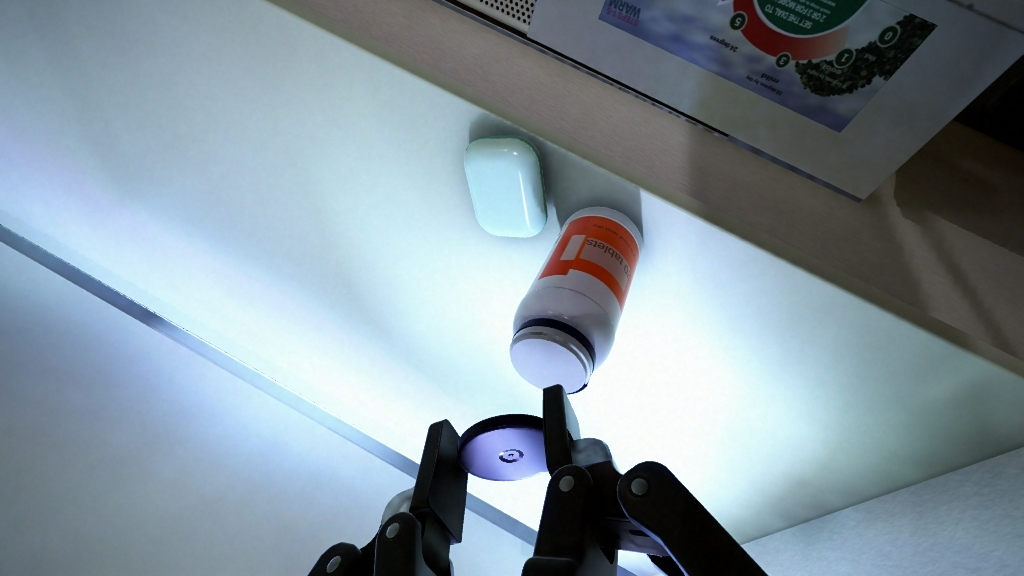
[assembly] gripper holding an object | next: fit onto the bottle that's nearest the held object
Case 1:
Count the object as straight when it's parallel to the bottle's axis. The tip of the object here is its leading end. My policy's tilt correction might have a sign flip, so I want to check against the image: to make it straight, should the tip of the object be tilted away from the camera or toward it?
The tip should be tilted toward the camera.
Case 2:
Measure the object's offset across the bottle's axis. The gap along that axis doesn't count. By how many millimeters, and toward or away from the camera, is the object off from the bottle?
4 mm toward the camera.
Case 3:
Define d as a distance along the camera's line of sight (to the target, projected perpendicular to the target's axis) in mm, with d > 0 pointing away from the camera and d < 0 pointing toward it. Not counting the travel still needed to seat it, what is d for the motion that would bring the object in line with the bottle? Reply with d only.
4
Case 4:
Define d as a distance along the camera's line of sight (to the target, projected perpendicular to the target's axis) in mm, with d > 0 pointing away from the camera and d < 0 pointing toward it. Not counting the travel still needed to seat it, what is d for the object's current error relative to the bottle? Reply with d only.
-4
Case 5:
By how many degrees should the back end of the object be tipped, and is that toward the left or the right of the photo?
25°, toward the left.
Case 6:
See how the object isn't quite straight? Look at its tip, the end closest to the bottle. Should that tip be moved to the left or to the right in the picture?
Right
